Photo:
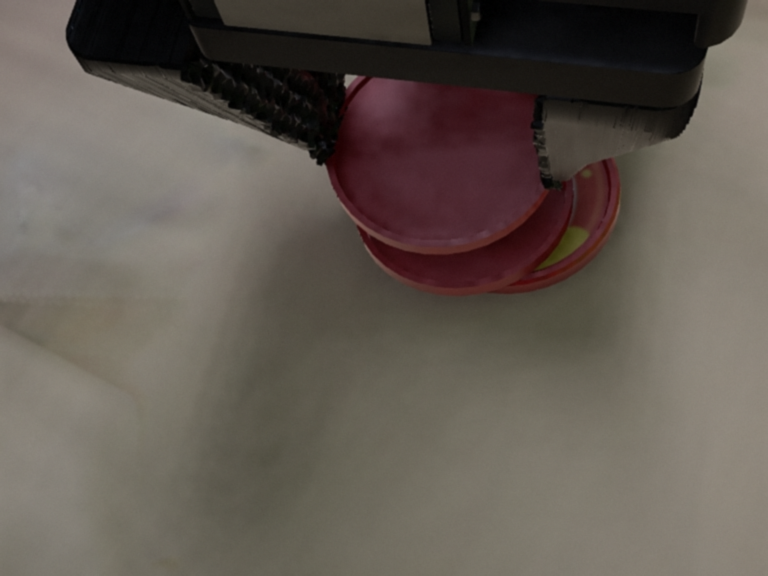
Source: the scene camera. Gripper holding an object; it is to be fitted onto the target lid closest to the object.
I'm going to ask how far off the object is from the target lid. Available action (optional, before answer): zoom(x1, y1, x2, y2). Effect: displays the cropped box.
zoom(250, 0, 640, 390)
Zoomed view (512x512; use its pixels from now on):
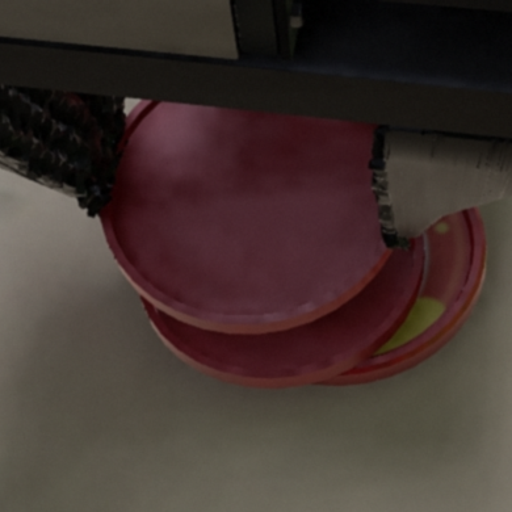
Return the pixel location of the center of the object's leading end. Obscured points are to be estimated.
[253, 196]
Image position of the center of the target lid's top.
[277, 250]
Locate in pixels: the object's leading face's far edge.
[225, 70]
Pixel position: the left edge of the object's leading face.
[104, 229]
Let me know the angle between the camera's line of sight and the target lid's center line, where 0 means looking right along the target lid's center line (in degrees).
34.2
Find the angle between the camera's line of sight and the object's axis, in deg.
29.6
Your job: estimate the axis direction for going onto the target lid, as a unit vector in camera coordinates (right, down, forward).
[0.18, 0.47, 0.86]
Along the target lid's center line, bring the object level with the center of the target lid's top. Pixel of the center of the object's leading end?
[265, 247]
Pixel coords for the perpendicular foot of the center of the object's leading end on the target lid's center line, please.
[266, 198]
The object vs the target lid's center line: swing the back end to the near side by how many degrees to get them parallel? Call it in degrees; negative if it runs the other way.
-6.9
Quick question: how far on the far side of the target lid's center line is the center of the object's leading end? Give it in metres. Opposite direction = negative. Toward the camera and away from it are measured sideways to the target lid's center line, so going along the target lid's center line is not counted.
0.001
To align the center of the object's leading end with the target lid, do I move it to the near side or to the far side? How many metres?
0.001 m to the near side
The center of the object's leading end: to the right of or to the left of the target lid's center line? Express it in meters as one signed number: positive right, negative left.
-0.002
